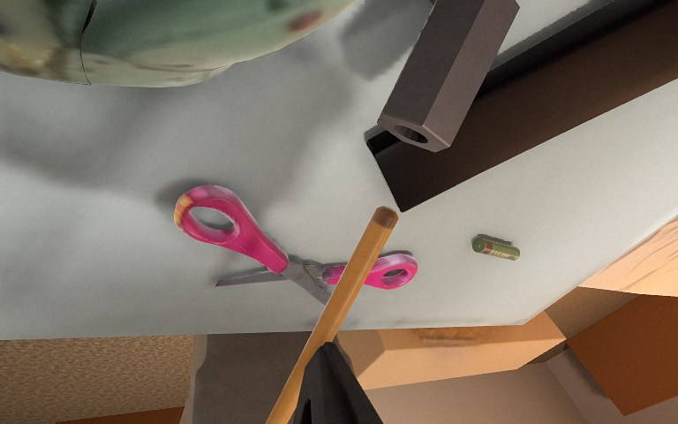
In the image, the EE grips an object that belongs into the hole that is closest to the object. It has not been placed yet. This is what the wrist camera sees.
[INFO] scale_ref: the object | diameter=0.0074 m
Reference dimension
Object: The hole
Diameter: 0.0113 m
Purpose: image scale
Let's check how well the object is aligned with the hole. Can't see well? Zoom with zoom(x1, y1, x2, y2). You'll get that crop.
zoom(250, 70, 510, 330)
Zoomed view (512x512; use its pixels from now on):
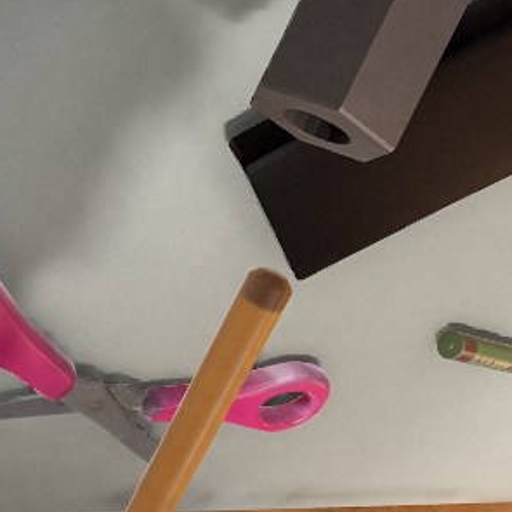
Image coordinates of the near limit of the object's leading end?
(272,279)
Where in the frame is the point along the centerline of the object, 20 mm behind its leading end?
(218,380)
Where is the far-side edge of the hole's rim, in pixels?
(312,136)
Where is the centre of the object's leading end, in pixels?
(274,273)
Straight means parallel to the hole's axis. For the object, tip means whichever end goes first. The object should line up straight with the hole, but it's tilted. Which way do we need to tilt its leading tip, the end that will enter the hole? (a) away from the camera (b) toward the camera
a
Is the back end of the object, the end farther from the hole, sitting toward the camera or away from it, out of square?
Away from it
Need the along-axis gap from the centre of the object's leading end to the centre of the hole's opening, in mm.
23.0 mm
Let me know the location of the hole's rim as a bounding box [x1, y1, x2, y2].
[282, 108, 351, 144]
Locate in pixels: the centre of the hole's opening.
(316,127)
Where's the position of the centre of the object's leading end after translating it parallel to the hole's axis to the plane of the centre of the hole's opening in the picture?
(343,135)
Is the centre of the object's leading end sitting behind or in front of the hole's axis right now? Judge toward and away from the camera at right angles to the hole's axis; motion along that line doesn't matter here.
in front
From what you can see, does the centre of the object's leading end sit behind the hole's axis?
no
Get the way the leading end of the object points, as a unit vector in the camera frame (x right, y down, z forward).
[0.40, -0.86, -0.31]
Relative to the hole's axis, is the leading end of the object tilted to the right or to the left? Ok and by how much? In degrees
right, 1°
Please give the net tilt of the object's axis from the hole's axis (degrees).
15°
